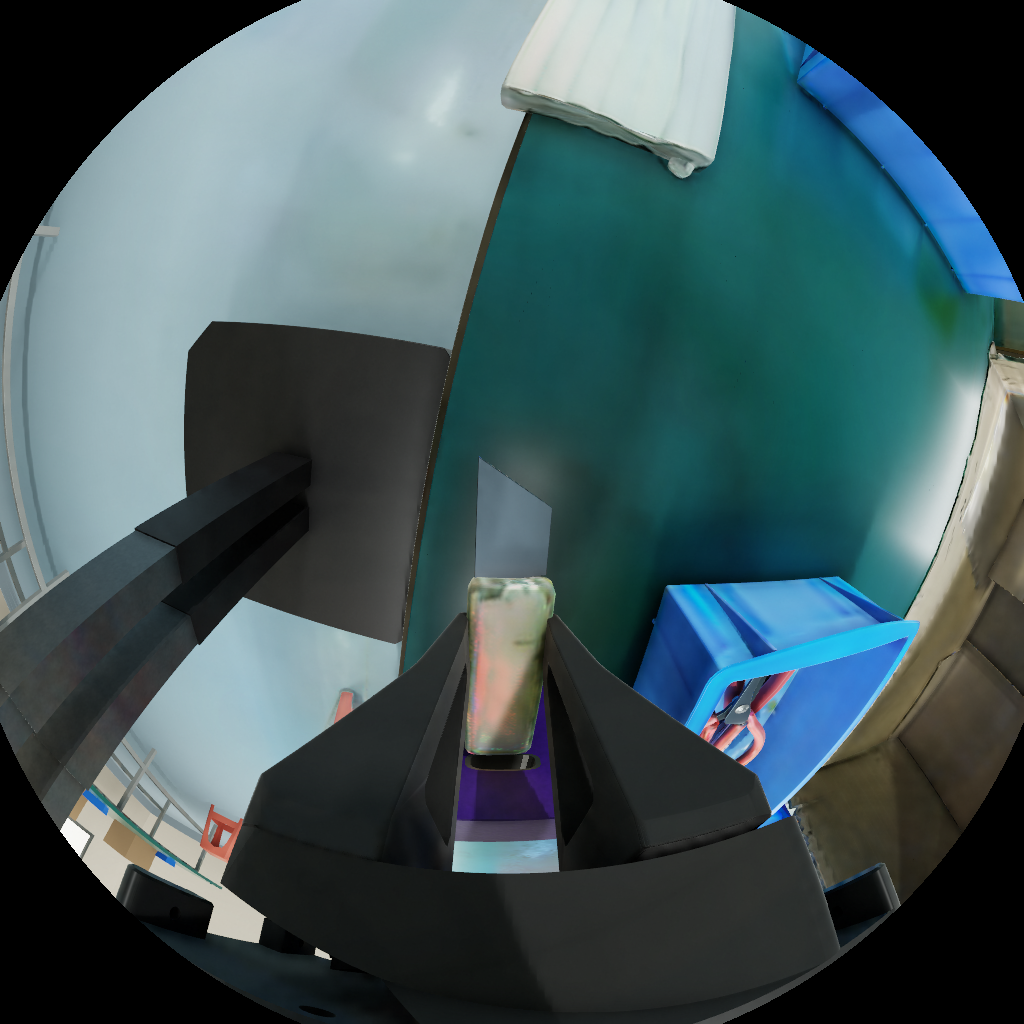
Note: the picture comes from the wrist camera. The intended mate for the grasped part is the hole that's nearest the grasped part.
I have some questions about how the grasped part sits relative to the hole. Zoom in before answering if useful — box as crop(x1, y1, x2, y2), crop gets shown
crop(360, 570, 630, 840)
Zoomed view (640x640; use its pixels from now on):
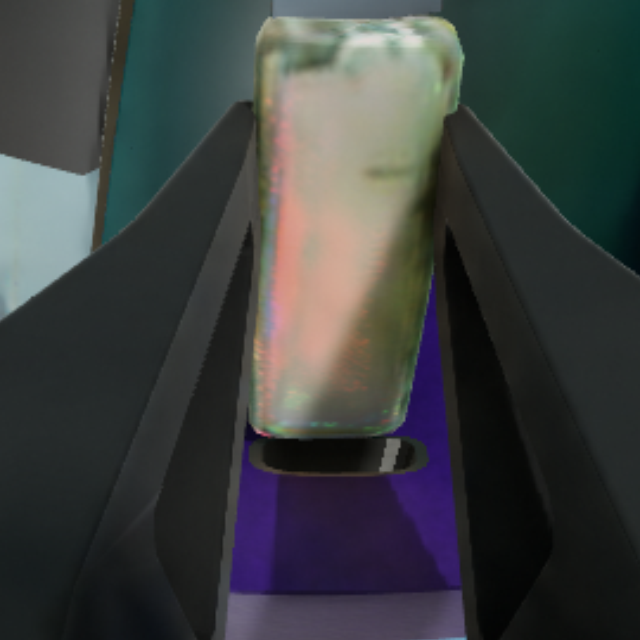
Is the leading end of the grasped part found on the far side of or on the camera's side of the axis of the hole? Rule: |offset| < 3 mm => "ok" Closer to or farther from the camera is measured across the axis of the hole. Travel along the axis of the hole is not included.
ok
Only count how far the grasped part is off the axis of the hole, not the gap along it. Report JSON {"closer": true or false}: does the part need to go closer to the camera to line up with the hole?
{"closer": true}
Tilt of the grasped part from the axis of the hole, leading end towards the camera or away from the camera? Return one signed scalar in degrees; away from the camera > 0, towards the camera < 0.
-1
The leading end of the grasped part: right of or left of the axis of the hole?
Left
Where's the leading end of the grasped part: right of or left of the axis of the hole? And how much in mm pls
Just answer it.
2.9 mm left
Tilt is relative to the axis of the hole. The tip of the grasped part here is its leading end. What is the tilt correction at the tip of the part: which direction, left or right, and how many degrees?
Left, 2°
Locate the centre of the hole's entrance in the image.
[339, 455]
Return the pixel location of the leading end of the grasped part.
[325, 427]
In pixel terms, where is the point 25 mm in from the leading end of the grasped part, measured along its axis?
[333, 332]
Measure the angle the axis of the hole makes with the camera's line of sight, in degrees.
31
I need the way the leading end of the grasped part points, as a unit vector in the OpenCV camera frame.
[-0.07, 0.94, 0.34]
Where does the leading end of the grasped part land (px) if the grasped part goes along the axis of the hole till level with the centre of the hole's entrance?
[322, 445]
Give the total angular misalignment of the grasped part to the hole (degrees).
2
